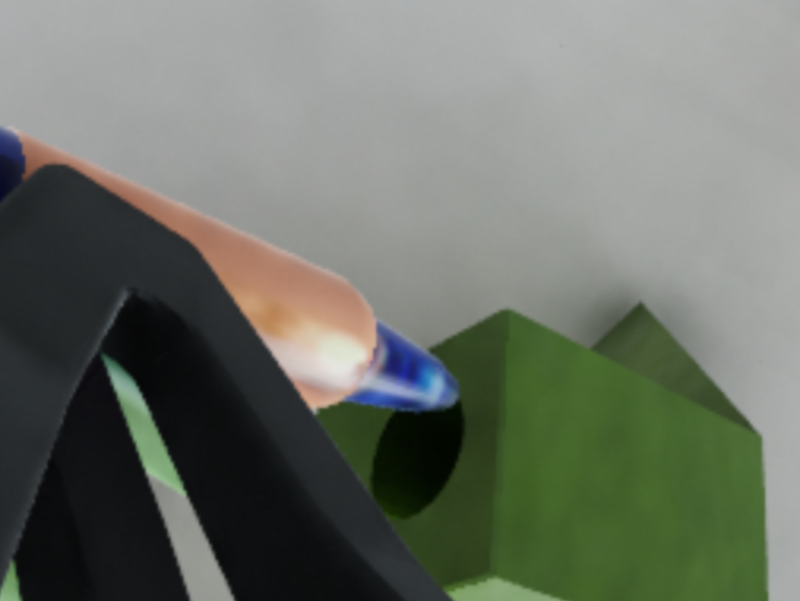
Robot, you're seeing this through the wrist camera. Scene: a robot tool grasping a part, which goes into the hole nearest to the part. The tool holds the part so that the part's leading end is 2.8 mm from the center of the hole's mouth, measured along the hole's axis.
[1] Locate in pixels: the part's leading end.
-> [447, 393]
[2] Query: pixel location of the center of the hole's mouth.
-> [416, 450]
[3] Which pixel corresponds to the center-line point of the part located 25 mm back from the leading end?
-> [261, 322]
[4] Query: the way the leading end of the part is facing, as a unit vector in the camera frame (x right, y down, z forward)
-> [0.81, 0.33, 0.48]
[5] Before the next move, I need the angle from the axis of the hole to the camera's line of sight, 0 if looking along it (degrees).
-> 55.4°
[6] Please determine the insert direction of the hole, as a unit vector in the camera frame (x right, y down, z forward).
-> [0.87, 0.39, 0.29]
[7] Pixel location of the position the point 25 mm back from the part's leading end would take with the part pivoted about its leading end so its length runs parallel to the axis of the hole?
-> [238, 300]
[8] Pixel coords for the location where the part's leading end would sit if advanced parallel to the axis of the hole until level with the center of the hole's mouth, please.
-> [468, 402]
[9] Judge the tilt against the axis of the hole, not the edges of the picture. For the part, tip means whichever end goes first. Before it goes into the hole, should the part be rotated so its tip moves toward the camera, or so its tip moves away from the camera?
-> It should be rotated so its tip moves toward the camera.
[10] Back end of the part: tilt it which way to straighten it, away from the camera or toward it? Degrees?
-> Away from the camera, 11.5°
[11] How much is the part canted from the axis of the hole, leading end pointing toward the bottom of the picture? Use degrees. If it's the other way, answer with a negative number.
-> -2.4
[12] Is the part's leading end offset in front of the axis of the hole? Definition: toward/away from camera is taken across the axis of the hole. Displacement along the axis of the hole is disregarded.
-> Yes
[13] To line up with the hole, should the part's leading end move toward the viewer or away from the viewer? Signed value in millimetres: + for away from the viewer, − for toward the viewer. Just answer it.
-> +5.1
